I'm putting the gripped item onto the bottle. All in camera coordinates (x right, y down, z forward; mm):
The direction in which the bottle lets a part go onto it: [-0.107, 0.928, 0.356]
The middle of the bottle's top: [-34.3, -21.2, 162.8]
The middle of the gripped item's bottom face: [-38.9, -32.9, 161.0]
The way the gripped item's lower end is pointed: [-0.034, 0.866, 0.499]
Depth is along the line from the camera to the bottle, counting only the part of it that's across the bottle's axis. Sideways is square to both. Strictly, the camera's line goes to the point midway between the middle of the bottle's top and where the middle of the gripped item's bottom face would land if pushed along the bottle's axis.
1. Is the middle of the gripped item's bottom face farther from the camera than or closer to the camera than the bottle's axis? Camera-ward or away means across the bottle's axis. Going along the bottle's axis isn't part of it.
farther
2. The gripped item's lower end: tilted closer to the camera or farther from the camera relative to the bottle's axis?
farther
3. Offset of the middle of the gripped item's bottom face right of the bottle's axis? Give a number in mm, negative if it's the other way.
-5
